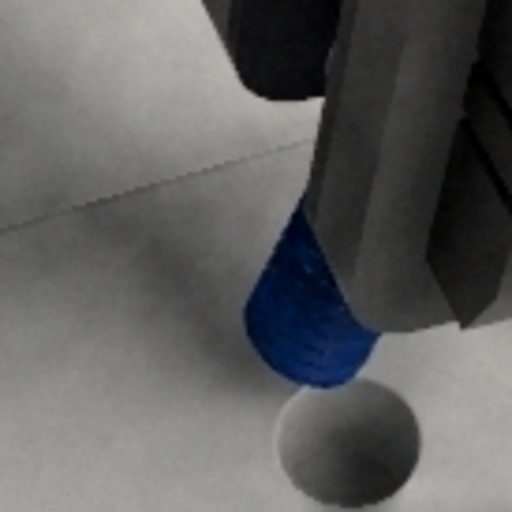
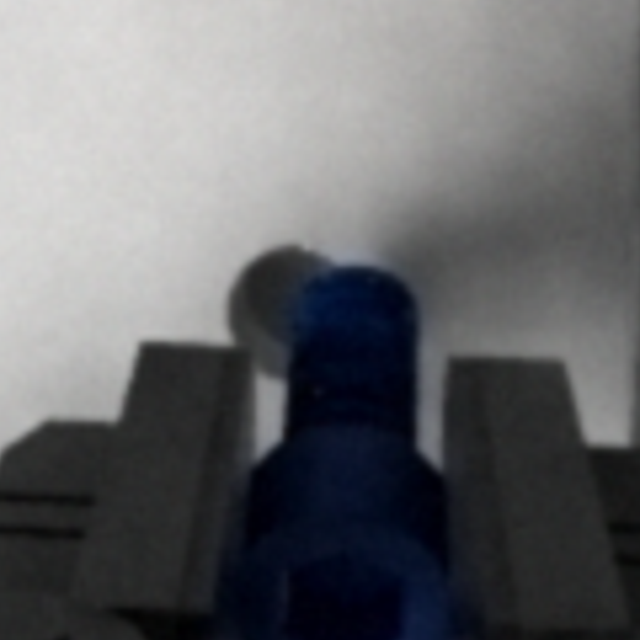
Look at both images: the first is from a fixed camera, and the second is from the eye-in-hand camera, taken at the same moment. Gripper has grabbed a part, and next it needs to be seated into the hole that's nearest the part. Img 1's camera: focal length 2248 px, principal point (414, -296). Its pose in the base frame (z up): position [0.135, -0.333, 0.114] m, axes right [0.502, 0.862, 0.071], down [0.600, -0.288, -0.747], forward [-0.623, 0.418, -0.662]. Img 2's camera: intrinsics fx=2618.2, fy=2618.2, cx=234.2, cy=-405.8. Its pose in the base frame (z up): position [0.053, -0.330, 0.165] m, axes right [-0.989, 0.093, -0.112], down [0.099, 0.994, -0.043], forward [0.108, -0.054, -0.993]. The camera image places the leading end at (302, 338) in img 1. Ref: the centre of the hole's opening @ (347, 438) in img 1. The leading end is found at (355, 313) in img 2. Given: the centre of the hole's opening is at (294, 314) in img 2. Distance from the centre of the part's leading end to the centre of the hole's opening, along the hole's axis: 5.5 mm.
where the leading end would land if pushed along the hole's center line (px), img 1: (299, 386)
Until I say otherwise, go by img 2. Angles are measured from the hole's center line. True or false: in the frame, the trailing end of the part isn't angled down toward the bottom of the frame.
False
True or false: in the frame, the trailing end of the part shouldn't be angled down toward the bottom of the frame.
True
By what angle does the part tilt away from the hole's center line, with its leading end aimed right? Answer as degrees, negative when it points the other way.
-2.0
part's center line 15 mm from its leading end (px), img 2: (349, 458)
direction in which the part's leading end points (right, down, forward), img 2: [0.07, -0.32, 0.94]
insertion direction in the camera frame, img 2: [0.11, 0.04, 0.99]
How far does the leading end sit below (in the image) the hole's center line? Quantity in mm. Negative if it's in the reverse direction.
-1.4
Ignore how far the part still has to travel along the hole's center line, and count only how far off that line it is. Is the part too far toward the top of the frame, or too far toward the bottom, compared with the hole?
Too far toward the top
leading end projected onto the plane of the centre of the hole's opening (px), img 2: (361, 295)
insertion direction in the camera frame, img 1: [-0.07, 0.75, 0.66]
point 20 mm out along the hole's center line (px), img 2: (264, 390)
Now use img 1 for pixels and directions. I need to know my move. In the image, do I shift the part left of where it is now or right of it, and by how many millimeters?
Right of it, 3.3 mm
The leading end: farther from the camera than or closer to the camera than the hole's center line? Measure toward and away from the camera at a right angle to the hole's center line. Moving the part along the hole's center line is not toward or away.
farther
